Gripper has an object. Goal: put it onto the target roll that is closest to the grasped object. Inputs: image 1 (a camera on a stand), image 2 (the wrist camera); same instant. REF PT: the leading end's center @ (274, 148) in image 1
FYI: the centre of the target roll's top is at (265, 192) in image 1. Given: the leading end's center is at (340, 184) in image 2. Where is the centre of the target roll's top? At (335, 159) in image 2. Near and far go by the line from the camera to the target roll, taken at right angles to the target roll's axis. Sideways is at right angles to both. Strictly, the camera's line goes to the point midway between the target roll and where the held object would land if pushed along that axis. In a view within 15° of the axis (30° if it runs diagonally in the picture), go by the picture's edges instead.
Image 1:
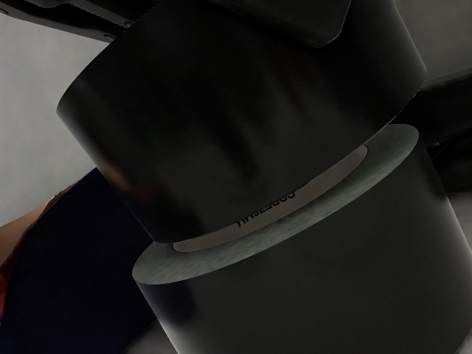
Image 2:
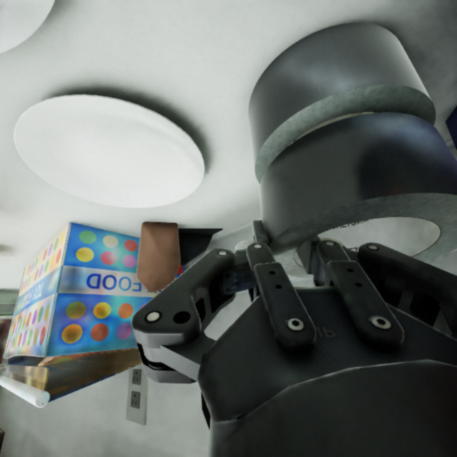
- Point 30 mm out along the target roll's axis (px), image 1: (227, 119)
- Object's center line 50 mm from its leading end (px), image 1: (201, 32)
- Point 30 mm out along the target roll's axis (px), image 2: (346, 198)
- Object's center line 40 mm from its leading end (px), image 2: (355, 234)
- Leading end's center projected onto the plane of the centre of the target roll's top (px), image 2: (336, 169)
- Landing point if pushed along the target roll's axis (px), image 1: (288, 175)
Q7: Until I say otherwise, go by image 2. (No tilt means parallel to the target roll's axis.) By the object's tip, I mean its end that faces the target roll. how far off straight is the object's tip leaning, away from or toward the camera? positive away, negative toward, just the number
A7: +7°
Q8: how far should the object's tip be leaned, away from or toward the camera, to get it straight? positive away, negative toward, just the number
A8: -7°
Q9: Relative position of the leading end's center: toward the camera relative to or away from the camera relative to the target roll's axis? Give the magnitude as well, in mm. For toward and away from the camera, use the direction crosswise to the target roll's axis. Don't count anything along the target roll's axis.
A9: Away, 13.4 mm
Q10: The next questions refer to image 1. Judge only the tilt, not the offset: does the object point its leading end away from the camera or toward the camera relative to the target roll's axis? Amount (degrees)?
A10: Away, 5°
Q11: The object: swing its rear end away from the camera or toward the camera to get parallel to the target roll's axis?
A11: Away
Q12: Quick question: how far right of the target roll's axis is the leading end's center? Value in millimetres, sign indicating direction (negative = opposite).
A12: 10.6
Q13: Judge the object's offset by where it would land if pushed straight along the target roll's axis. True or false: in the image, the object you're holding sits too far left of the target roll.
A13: False
